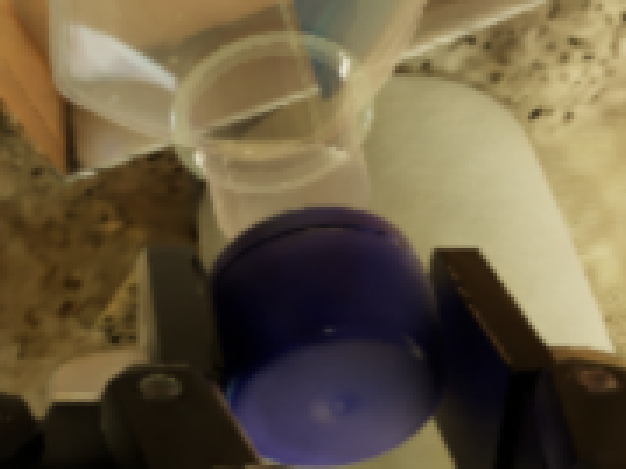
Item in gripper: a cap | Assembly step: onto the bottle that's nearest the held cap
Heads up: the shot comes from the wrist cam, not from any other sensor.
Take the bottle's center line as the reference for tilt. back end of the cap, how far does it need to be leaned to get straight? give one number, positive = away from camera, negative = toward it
+4°
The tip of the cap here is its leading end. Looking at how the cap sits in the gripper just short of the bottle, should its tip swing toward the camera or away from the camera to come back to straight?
Its tip should swing 4° toward the camera.
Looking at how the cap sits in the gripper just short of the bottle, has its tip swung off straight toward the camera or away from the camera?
Its tip has swung 4° away from the camera.
